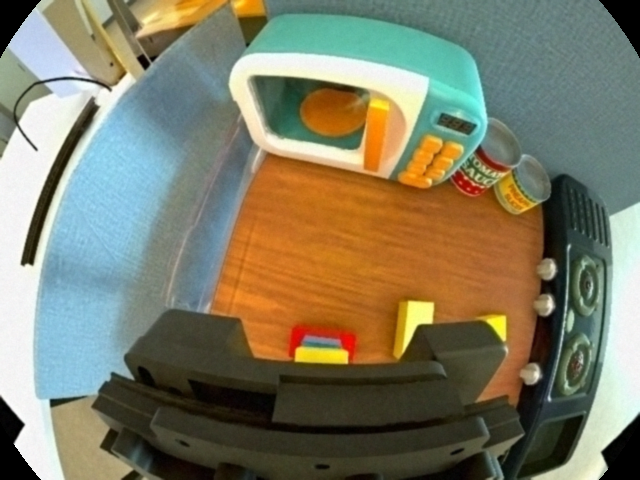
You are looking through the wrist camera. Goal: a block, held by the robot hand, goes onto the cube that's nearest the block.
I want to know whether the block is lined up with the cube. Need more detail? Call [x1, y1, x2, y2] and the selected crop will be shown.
[270, 320, 370, 420]
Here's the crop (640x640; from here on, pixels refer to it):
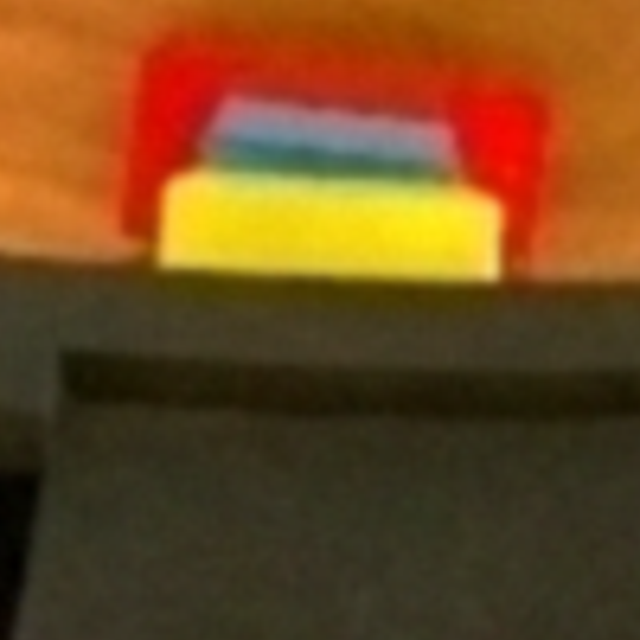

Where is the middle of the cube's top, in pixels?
[315, 273]

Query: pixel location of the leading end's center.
[321, 310]

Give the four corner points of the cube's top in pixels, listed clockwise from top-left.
[200, 131], [465, 166], [427, 407], [167, 373]

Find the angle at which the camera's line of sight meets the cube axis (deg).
15.0

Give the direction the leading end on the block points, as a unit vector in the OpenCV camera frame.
[-0.01, 0.38, 0.92]

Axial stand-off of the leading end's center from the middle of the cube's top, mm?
Can't tell exactly from nearly end-on: about 1 to 21 mm. A look from the side would help.

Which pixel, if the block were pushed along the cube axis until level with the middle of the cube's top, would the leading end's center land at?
[322, 289]

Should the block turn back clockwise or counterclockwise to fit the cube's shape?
clockwise

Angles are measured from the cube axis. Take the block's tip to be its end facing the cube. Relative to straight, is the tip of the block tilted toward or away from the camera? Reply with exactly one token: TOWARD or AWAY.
AWAY

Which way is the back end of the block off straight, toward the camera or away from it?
Toward the camera, by 9.7°.

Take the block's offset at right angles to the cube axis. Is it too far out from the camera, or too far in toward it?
Too far out from the camera, 1.7 mm.
